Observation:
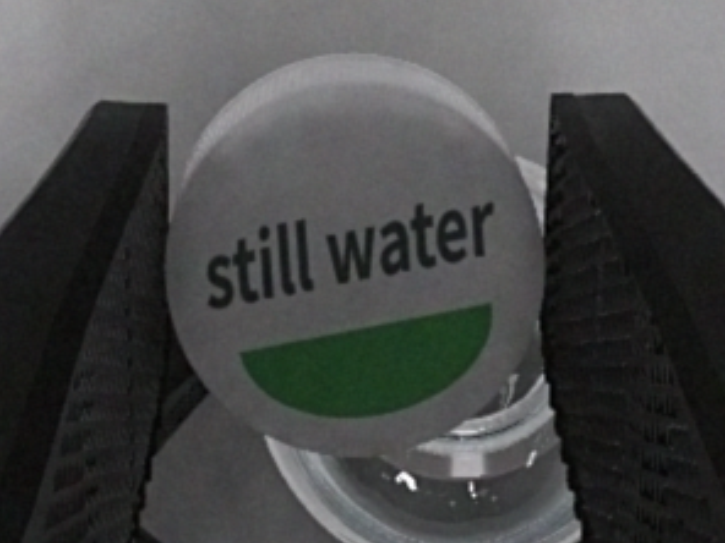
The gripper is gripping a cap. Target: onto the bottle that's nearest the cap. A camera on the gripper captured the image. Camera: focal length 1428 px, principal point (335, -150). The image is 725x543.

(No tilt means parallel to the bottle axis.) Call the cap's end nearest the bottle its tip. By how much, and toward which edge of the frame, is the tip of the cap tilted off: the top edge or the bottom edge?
25.7° toward the top edge
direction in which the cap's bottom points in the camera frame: [-0.02, -0.04, 1.00]
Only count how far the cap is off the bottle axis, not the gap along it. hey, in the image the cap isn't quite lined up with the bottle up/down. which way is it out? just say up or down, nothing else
up
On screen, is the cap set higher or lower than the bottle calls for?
higher
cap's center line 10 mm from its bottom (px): (355, 266)
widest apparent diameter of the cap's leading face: 355 px
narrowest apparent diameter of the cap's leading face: 347 px
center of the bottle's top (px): (454, 299)
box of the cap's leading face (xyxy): [174, 52, 529, 402]
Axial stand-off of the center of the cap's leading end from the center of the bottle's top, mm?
Unclear from nearly end-on: roughly 8 to 24 mm. A look from the side would settle it.
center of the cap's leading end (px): (351, 228)
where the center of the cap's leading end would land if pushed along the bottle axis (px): (361, 251)
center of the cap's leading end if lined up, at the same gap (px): (455, 281)
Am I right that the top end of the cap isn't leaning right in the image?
No
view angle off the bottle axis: 5.7°
